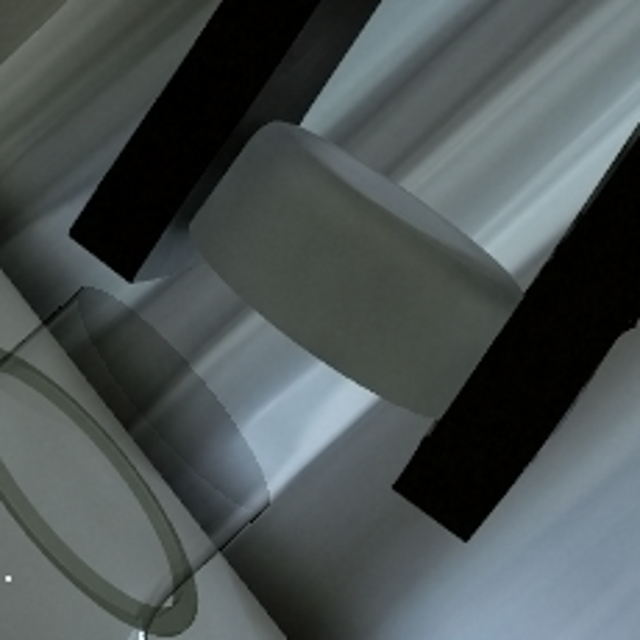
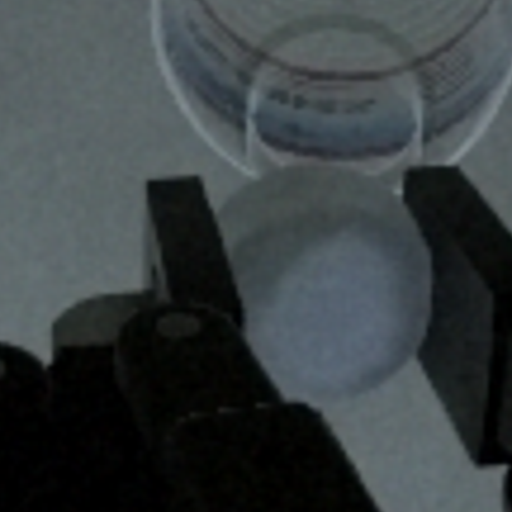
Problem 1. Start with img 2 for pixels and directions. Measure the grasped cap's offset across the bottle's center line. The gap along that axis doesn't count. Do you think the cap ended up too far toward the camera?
No
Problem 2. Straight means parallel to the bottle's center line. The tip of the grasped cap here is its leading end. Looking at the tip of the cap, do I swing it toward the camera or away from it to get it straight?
Toward
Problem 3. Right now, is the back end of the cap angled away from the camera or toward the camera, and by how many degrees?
Toward the camera, 6.3 degrees
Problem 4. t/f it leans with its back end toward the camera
true
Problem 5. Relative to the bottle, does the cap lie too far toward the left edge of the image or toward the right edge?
It lies too far toward the left edge.
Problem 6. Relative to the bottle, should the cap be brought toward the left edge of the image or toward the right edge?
It should be brought toward the right edge.
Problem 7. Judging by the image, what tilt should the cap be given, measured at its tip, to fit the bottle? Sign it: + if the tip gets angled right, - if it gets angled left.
12.6°
